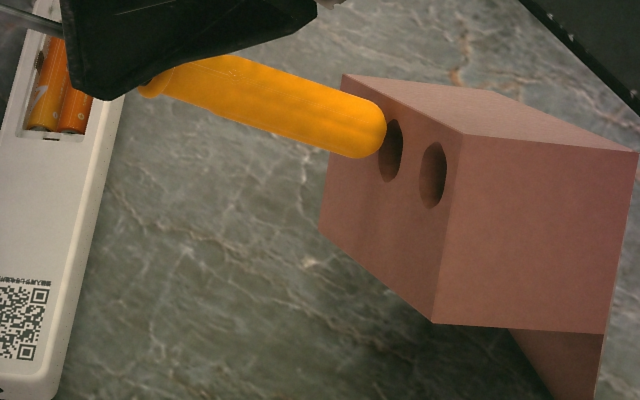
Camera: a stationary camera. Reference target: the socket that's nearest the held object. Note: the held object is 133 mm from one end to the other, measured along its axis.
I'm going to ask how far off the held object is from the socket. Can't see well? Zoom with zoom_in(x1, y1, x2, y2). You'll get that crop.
zoom_in(190, 0, 520, 330)
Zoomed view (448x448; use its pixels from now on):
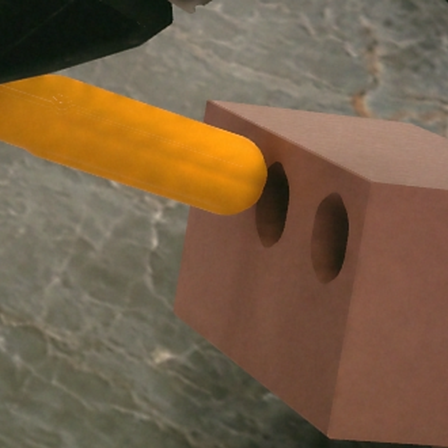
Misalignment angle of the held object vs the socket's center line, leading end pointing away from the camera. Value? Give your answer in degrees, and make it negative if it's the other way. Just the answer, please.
8
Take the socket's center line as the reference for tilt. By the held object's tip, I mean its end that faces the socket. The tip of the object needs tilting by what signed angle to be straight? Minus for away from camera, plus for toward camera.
+8°
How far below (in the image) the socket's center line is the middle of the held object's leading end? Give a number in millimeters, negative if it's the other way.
-4.0
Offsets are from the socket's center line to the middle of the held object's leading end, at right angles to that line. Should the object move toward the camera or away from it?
toward
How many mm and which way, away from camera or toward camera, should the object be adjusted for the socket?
5.2 mm toward the camera.
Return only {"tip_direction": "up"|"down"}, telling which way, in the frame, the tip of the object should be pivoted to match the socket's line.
{"tip_direction": "up"}
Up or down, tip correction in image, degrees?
Up 11°
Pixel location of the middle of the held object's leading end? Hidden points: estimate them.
(257, 184)
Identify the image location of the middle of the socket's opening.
(272, 205)
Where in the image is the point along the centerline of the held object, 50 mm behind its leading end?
(49, 115)
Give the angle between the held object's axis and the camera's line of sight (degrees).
61°
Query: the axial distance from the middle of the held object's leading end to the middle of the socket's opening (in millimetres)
1.6 mm
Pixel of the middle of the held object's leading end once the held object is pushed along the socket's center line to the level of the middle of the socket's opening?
(264, 185)
